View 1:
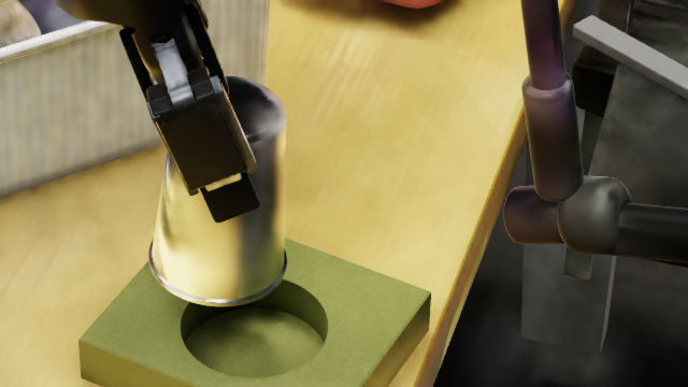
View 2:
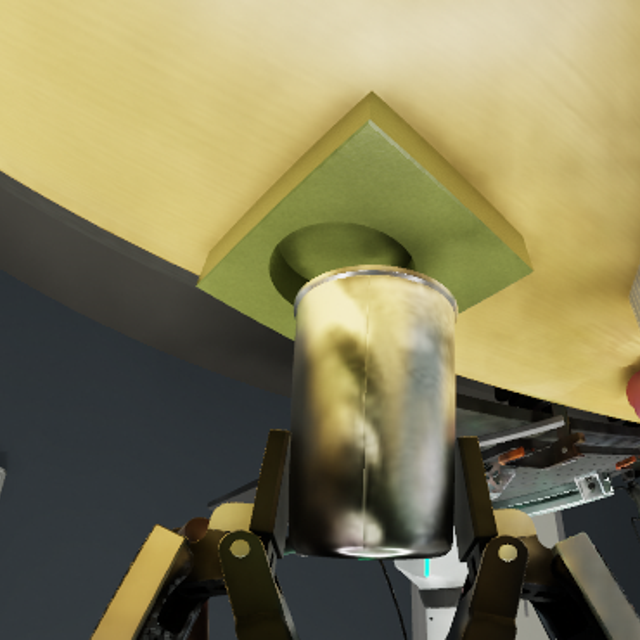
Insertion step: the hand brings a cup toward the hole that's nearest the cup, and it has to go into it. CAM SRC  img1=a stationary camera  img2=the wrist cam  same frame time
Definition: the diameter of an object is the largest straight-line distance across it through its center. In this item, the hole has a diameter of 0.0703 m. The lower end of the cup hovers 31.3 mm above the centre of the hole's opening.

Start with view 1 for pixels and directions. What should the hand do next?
Tilt the cup's back end 4.3° left, pivoting on its leading end. Shift the cup 17.0 mm right and 12.4 mm to the near side. Then push it straight in.
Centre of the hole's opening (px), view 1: (254, 325)
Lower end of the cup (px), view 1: (217, 259)
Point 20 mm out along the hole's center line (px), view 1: (254, 294)
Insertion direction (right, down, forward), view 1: [-0.02, 0.76, 0.65]
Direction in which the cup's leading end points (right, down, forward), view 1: [-0.10, 0.76, 0.64]
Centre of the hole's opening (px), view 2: (342, 278)
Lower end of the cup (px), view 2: (375, 315)
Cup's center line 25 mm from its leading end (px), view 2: (374, 373)
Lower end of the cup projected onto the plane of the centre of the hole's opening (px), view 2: (376, 259)
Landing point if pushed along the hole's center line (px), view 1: (218, 307)
